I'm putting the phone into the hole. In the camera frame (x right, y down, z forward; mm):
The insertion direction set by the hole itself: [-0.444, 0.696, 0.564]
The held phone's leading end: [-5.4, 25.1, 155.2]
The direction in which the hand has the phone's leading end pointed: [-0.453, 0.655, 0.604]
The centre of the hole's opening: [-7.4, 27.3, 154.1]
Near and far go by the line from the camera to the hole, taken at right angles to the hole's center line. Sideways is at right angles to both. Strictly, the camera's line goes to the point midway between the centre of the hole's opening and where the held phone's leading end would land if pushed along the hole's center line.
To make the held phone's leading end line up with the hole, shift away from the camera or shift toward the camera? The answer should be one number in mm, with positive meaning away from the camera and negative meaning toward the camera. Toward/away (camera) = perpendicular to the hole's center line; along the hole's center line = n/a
-2.5

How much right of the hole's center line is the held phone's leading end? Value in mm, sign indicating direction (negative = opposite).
+0.3

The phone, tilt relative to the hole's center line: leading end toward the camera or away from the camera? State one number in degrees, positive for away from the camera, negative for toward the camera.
+3

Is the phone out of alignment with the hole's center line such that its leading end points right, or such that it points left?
left
